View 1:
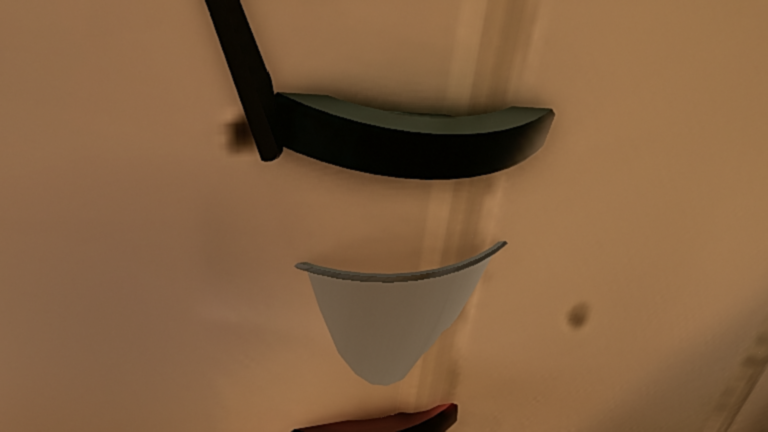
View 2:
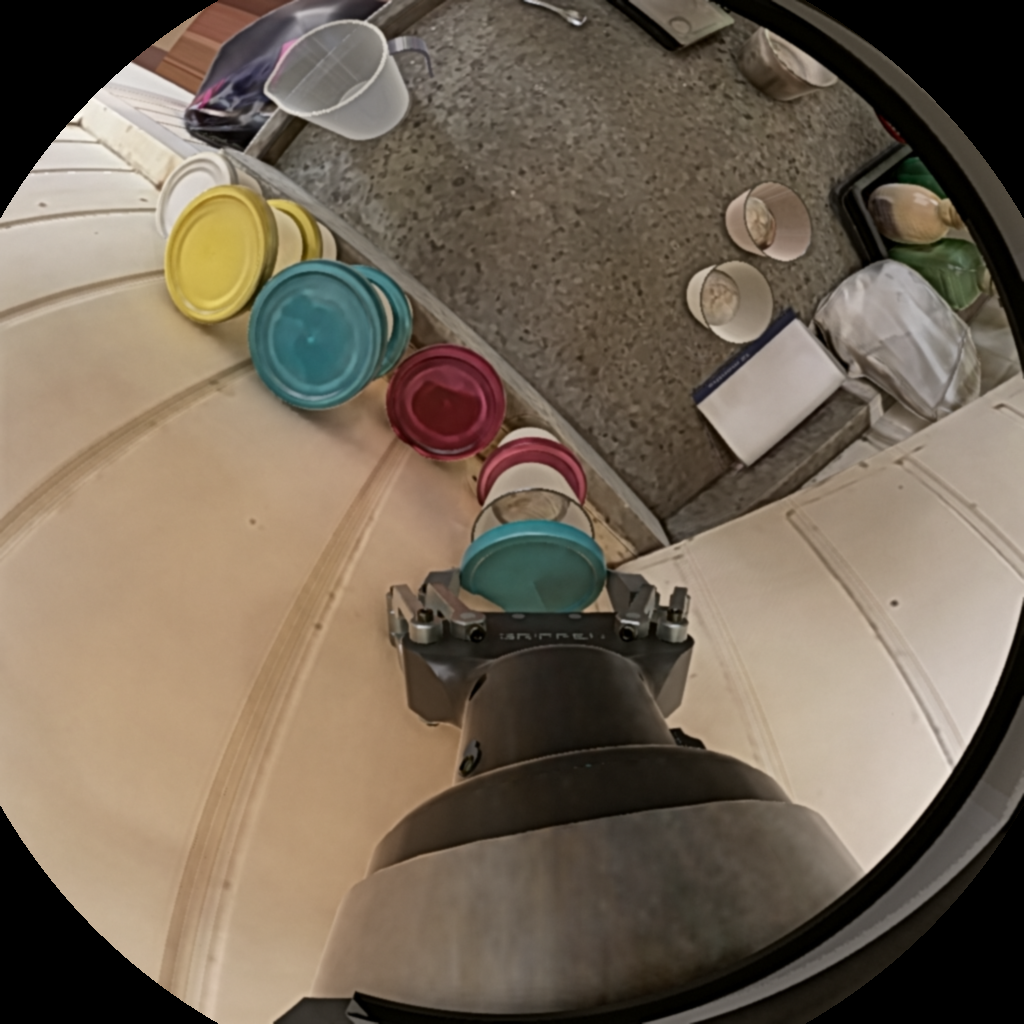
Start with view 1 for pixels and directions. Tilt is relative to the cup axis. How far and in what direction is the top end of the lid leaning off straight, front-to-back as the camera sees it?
4° toward the camera
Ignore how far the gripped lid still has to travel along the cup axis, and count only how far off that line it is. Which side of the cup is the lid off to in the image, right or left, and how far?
Left, 1.1 mm
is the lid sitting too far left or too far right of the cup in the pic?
too far left
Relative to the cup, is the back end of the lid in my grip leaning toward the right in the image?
Yes
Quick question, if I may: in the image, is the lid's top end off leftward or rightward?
It is off 8° rightward.
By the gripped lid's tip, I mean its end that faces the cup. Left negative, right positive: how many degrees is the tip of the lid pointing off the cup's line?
-8°
